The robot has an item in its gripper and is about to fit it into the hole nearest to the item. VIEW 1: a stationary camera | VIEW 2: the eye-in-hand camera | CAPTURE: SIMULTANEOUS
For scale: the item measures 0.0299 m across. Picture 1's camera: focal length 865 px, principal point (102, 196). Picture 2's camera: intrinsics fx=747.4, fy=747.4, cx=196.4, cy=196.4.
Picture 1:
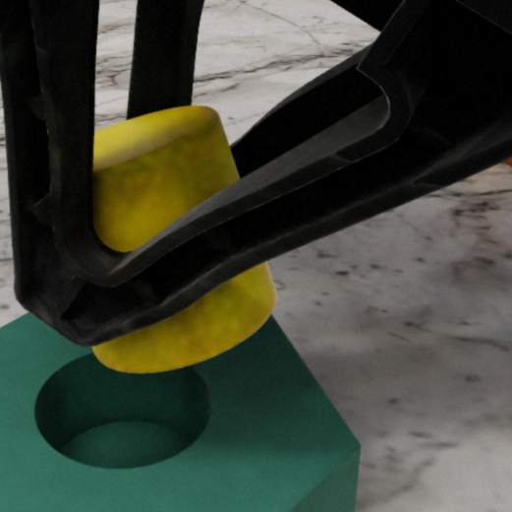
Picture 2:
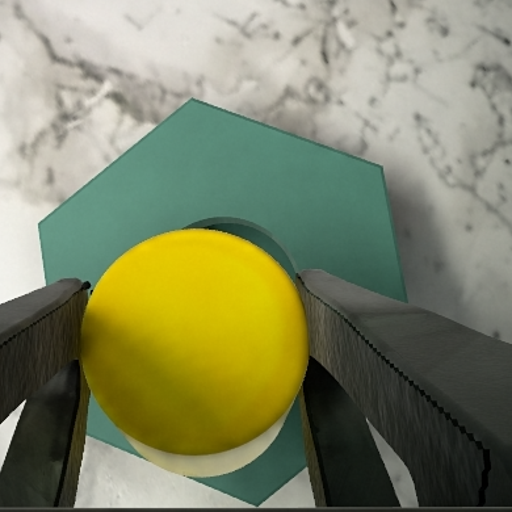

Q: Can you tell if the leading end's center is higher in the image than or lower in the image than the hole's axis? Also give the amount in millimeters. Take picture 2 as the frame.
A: Lower, 13.5 mm
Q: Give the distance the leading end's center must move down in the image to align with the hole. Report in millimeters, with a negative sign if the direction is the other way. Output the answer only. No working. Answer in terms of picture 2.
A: -13.5
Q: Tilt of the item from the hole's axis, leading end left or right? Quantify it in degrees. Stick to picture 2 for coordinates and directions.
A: Left, 3°
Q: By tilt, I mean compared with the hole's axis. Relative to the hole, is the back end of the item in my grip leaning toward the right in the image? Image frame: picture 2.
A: Yes
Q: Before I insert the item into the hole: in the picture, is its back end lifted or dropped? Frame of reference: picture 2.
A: Lifted
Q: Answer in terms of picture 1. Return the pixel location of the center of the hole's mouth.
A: (122, 403)
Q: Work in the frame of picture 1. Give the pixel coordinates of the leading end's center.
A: (185, 323)
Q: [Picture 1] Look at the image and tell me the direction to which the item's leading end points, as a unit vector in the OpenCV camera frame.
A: [0.34, 0.91, 0.25]
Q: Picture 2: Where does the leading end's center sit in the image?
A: (200, 382)
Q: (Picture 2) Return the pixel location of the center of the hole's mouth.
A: (223, 296)
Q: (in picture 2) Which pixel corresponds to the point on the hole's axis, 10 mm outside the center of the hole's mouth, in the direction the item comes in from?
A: (220, 297)
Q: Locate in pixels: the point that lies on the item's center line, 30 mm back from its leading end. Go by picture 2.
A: (194, 334)
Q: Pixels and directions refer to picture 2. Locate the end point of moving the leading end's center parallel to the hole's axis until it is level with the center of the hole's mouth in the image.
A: (210, 365)
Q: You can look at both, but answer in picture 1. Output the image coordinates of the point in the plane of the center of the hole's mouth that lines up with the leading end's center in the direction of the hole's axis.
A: (188, 433)
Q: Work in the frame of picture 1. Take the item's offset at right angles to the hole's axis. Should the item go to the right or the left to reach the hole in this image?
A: The left
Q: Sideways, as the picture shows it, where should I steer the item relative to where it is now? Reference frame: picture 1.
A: Further left
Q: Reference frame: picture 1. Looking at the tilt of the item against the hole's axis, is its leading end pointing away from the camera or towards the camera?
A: Towards
